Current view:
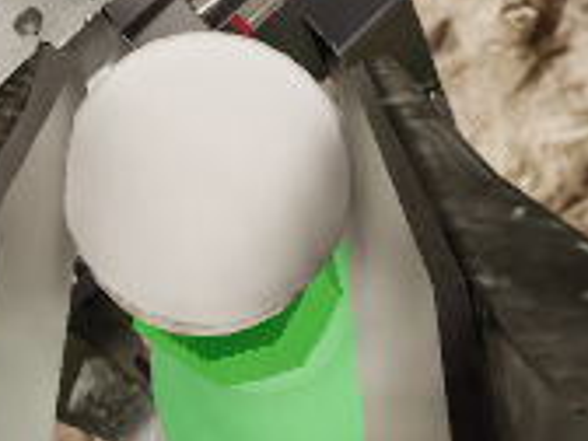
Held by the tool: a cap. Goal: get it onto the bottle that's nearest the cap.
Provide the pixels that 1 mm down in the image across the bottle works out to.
8.8
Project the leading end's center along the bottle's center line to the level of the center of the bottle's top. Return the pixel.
(221,211)
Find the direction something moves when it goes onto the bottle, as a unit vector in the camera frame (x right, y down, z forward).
[0.23, 0.43, 0.87]
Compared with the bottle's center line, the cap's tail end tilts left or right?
Right
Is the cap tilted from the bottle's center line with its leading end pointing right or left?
Left
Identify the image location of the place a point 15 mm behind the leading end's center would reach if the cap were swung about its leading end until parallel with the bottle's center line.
(167,161)
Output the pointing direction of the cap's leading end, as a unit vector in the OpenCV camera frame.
[-0.04, 0.37, 0.93]
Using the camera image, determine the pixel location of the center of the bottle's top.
(222,263)
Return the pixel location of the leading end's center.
(204,195)
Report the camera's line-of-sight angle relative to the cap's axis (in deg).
9 degrees
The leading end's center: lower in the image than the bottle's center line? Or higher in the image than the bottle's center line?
Higher
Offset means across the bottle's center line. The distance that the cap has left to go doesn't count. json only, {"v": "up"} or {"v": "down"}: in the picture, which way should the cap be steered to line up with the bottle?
{"v": "down"}
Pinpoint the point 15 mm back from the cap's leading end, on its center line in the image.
(207,172)
